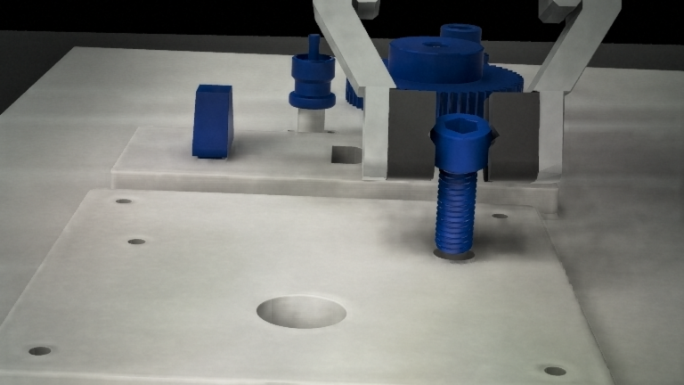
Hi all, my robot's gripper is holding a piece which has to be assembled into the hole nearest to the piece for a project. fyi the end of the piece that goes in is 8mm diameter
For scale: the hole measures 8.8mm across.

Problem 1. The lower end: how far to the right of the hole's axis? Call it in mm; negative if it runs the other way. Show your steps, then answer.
Lower end at (453, 244), hole at (454, 253)
Gap along the axis ≈ 3.6 mm
Pushed straight in, it lands at (452, 260)
Its miss has a component of 1.2 px left
Scale that way ≈ 4.61 px/mm
Offset = 1.2 / 4.61 = 0.3 mm
Answer: -0.3
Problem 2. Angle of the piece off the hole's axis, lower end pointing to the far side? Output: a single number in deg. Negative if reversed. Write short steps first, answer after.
Lower end at (453, 244)
20 mm back along its center line: (459, 161)
If it were straight, that would be at (459, 154)
The difference has a component of 4.8 px to the near side
At about 1.22 px/mm, that's 4.8 / 1.22 = 3.9 mm
Its rear end leans asin(3.9 / 20) = 11° that way, so its lower end points to the far side
Answer: +11
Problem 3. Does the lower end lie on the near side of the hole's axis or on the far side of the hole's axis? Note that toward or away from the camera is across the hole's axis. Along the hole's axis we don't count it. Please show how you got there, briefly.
Lower end at (453, 244), hole at (454, 253)
Gap along the axis ≈ 3.6 mm
Pushed straight in, it lands at (452, 260)
Its miss has a component of 7.2 px to the near side
Scale that way ≈ 1.5 px/mm
Offset = 7.2 / 1.5 = 4.8 mm
Answer: near side
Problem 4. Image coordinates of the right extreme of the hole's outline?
(474, 254)
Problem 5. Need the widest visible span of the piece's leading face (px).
38 px
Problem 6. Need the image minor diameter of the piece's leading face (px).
19 px
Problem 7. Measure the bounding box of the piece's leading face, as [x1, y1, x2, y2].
[434, 234, 472, 253]
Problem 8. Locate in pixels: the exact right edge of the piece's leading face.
(472, 245)
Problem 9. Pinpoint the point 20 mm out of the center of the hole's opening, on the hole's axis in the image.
(459, 165)
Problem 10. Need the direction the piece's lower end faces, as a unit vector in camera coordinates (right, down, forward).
[-0.02, 0.88, 0.47]
